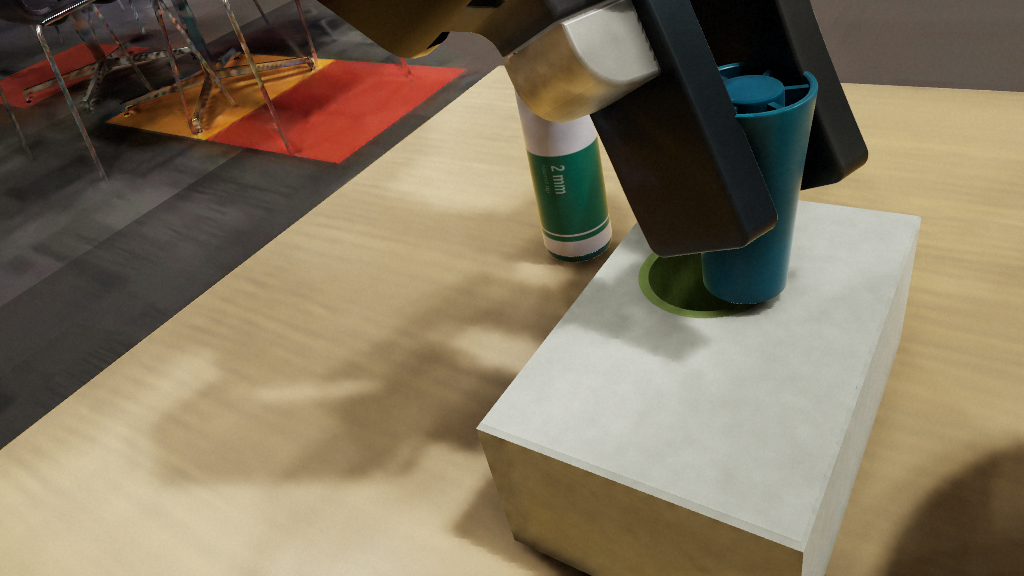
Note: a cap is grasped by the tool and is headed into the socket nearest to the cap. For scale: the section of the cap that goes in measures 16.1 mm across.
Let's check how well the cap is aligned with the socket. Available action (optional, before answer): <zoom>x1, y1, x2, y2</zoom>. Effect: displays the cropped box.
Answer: <zoom>580, 0, 1010, 430</zoom>
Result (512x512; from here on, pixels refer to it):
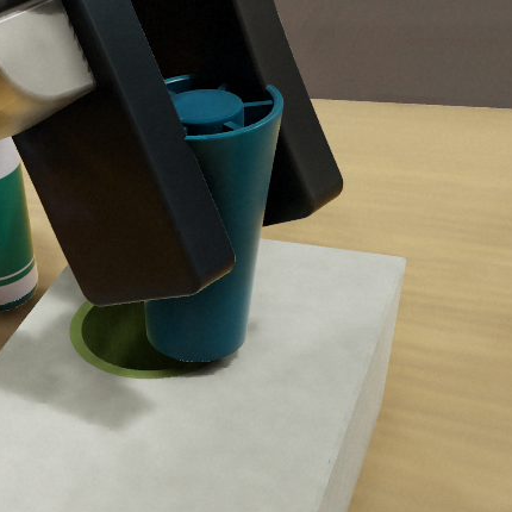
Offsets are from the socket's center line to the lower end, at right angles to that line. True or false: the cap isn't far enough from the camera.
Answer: True
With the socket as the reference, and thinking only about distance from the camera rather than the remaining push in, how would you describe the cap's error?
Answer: Closer to the camera than the target
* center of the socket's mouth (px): (150, 325)
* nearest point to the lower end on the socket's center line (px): (149, 312)
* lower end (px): (195, 332)
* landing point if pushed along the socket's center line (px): (195, 345)
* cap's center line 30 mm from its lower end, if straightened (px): (194, 143)
